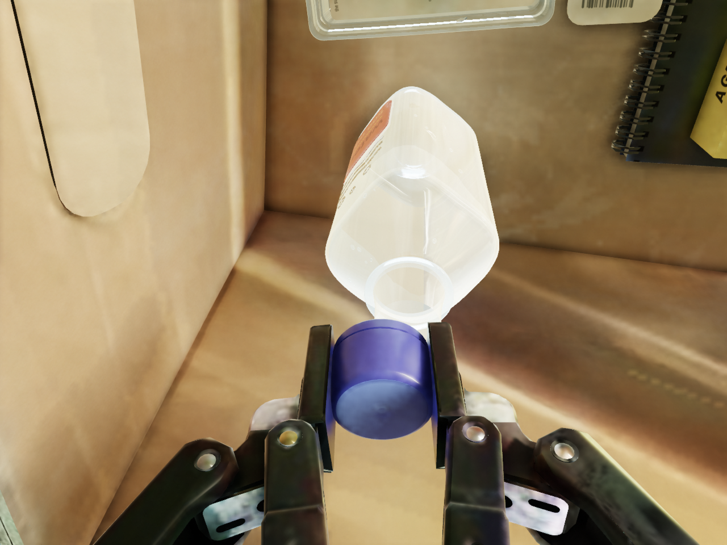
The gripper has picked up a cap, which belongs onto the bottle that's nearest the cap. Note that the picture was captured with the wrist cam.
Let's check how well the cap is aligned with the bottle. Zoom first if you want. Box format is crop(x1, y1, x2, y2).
crop(280, 230, 500, 450)
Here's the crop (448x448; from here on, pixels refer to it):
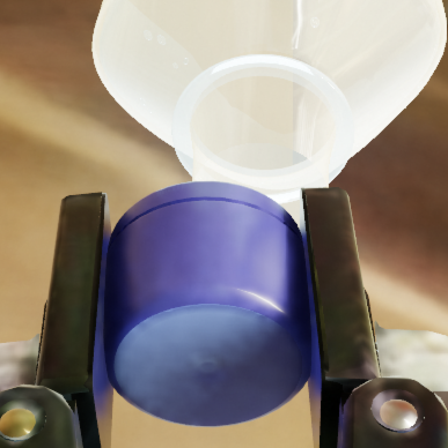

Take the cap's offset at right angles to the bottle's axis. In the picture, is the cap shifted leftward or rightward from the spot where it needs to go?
It's shifted leftward.

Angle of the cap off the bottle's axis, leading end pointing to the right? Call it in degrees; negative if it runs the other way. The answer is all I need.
-5

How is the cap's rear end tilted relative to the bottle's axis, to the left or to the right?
right

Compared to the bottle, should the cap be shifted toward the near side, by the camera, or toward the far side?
Toward the far side, 7.6 mm.

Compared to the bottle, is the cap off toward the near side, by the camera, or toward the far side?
Toward the near side, 7.6 mm.

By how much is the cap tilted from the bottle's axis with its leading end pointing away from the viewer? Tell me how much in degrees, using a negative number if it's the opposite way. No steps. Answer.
-3

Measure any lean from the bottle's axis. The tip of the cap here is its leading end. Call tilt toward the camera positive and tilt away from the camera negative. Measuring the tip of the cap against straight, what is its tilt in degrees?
+3°
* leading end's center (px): (206, 250)
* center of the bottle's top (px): (259, 197)
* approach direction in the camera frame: [0.09, -0.55, 0.83]
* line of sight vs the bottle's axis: 39 deg
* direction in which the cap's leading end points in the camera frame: [0.01, -0.60, 0.80]
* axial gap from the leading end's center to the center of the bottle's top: 0.0226 m
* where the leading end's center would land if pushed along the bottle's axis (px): (215, 158)
